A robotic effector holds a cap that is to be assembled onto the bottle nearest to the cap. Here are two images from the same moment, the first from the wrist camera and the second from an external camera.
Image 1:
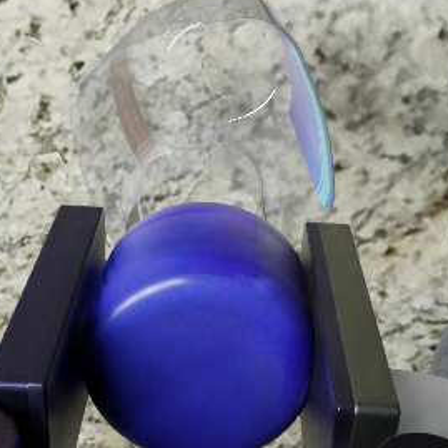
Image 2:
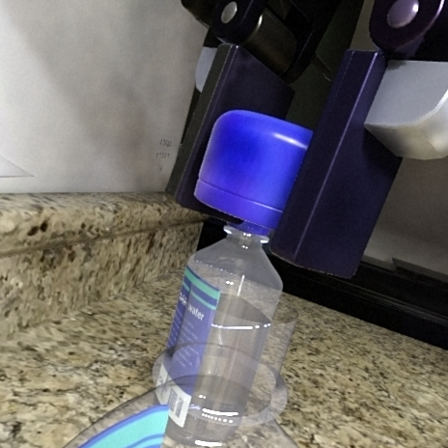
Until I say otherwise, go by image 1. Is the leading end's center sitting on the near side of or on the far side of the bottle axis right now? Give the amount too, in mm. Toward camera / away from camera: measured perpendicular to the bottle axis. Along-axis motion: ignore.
0 mm
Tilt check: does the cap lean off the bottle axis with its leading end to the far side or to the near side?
Near side
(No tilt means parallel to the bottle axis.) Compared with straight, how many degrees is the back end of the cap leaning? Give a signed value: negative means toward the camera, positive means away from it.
+2°
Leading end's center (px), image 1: (204, 295)
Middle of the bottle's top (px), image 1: (200, 203)
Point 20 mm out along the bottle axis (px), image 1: (196, 245)
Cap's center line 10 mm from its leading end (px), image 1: (201, 335)
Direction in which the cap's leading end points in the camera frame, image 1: [0.01, -0.33, 0.95]
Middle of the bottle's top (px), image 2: (224, 369)
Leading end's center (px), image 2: (261, 216)
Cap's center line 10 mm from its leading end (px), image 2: (275, 172)
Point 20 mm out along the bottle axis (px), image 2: (246, 292)
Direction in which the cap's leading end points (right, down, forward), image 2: [-0.31, 0.93, 0.20]
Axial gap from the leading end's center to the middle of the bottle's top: 38 mm
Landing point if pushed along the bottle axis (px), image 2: (219, 366)
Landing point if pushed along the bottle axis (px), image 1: (209, 202)
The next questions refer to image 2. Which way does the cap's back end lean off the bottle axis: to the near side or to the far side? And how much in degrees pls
Far side, 1 degree
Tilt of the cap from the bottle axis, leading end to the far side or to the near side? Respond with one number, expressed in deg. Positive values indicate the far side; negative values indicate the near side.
-1
